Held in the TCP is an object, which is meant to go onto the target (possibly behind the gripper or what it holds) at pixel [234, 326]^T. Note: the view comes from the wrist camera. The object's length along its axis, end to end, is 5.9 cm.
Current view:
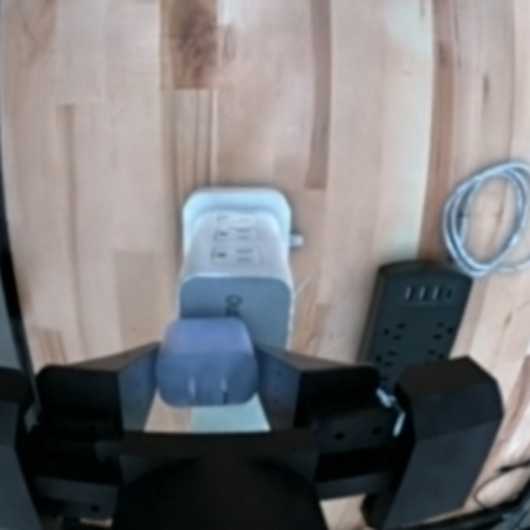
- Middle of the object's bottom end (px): (205, 342)
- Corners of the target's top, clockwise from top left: (174, 272), (296, 274), (287, 371), (179, 369)
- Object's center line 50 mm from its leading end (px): (207, 389)
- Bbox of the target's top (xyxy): [174, 272, 296, 371]
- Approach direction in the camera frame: [0.08, -0.22, 0.97]
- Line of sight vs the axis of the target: 31 degrees
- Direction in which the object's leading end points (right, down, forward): [-0.02, -0.03, 1.00]
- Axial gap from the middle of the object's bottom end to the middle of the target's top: 0.007 m
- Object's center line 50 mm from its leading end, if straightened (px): (195, 407)
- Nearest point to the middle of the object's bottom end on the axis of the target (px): (234, 333)
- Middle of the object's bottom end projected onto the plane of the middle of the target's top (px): (206, 335)
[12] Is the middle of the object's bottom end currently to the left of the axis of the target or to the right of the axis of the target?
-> Left
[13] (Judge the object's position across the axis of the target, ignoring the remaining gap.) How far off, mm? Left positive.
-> 14 mm
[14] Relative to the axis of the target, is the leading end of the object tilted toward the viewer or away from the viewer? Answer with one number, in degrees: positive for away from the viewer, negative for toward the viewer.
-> +11
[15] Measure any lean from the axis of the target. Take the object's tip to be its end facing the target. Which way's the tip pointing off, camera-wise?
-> Away from the camera.
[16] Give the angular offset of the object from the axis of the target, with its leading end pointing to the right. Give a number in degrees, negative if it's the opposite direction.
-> -5
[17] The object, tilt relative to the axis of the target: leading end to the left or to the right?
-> Left
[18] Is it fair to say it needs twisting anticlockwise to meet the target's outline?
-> No
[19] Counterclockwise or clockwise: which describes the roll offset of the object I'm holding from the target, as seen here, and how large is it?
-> Counterclockwise, 2°.
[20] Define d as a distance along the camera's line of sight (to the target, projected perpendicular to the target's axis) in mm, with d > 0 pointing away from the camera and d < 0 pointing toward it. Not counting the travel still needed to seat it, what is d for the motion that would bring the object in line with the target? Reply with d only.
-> -7
